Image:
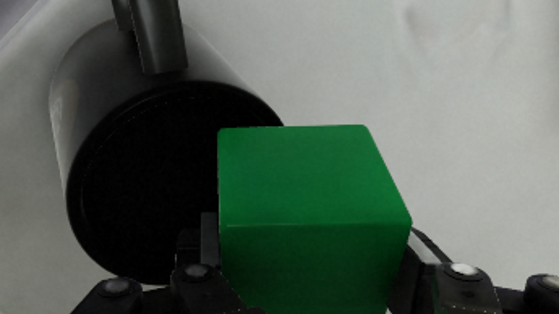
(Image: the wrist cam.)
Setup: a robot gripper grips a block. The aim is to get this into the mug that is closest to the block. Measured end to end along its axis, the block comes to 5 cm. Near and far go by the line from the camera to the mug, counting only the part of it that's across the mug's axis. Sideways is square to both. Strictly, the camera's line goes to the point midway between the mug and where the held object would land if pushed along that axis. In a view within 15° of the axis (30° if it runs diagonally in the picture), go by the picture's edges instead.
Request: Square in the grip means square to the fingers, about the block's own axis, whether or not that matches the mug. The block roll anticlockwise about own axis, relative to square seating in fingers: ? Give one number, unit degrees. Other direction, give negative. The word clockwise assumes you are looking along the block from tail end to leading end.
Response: 1
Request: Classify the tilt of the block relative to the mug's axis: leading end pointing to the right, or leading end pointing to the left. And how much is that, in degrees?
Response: 17 degrees right
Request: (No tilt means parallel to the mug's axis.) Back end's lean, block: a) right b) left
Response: b
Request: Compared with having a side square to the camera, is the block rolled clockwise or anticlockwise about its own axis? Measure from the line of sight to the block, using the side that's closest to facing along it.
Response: clockwise
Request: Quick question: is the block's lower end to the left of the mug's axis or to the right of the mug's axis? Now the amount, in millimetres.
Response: 32.6 mm right
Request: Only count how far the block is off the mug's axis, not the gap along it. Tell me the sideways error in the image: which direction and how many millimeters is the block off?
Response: Right, 32.6 mm
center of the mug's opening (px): (189, 198)
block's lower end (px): (286, 183)
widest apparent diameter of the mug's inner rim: 215 px
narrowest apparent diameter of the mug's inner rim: 172 px
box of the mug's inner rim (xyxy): [80, 98, 286, 280]
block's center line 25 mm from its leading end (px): (296, 230)
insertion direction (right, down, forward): [-0.28, -0.53, 0.80]
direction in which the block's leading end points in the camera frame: [0.01, -0.62, 0.78]
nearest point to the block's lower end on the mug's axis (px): (195, 212)
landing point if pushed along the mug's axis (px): (277, 171)
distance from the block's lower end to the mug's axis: 34.7 mm
